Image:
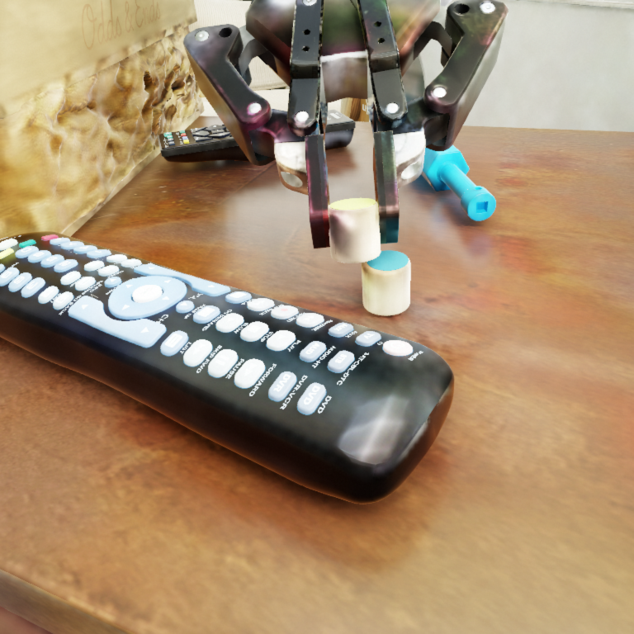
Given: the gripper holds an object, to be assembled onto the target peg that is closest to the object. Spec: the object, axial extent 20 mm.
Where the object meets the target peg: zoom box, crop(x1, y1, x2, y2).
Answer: crop(240, 140, 430, 330)
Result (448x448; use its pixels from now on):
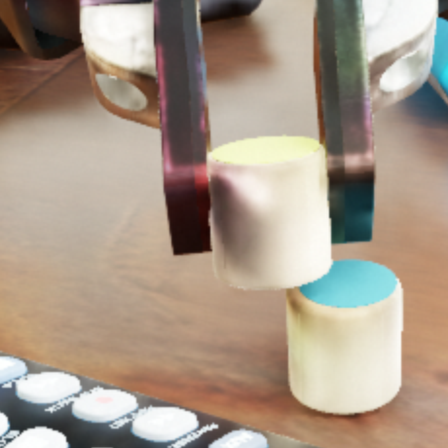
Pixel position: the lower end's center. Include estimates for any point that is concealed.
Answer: [272, 271]
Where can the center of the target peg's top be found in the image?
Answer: [343, 284]
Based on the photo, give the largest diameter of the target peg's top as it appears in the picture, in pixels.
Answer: 116 px
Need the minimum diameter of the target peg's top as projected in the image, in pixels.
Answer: 54 px
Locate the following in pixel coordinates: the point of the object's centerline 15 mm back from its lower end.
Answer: [266, 178]
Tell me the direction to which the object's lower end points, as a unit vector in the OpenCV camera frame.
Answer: [0.09, 0.90, 0.42]
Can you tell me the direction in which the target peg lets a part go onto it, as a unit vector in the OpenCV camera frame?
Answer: [0.08, 0.84, 0.54]
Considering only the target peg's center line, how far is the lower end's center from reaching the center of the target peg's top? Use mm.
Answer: 2 mm
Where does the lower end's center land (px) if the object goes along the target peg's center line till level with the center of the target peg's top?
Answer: [273, 285]
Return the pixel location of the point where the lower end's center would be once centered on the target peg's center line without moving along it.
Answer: [343, 270]
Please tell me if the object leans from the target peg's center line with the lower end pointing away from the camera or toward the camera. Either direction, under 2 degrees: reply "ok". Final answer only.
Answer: Toward
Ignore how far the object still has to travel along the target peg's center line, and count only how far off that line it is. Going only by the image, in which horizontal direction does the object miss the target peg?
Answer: Leftward
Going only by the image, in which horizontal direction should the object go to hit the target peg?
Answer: Rightward
